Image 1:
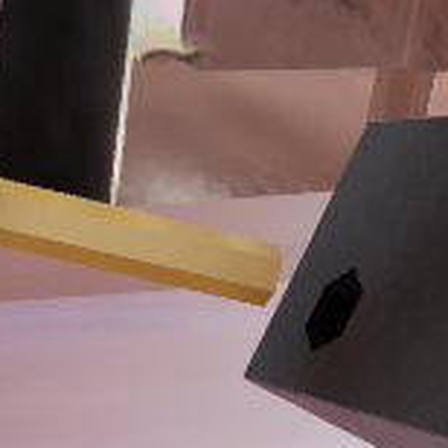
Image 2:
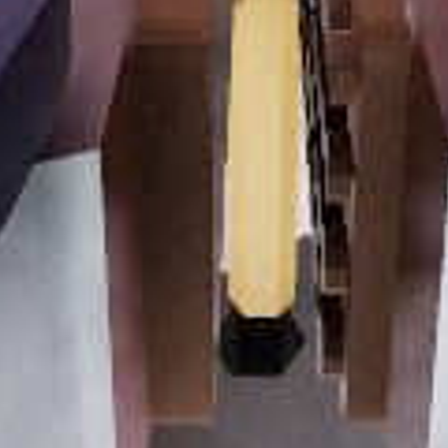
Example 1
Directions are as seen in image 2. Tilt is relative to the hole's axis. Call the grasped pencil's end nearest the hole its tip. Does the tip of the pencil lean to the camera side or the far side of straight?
It leans to the camera side, by 16°.
